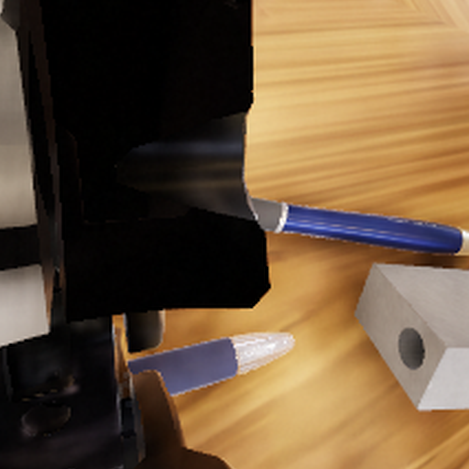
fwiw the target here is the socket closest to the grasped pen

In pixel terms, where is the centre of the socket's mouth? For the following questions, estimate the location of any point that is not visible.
(410, 348)
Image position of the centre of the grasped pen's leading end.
(290, 340)
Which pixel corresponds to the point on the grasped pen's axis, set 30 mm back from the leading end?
(183, 368)
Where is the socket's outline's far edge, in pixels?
(398, 347)
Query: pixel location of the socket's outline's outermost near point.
(424, 348)
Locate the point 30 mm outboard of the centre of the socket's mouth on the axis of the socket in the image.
(311, 347)
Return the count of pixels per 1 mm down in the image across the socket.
3.9
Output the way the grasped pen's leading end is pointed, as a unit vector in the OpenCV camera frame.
[0.92, -0.10, 0.38]
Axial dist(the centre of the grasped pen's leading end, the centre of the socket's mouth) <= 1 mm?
No
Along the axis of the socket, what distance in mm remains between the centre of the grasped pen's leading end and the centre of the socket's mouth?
31.5 mm
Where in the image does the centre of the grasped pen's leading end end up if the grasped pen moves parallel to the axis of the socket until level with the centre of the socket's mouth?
(389, 341)
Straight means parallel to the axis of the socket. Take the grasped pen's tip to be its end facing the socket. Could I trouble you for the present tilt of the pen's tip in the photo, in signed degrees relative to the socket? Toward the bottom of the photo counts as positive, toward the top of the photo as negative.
-13°
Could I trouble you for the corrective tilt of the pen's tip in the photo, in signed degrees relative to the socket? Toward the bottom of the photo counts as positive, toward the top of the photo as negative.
+13°
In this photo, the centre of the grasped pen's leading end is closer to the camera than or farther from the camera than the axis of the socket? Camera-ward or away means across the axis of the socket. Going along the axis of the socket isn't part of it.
Farther
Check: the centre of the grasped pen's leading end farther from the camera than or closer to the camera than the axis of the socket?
Farther
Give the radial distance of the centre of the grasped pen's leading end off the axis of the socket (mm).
9.8 mm
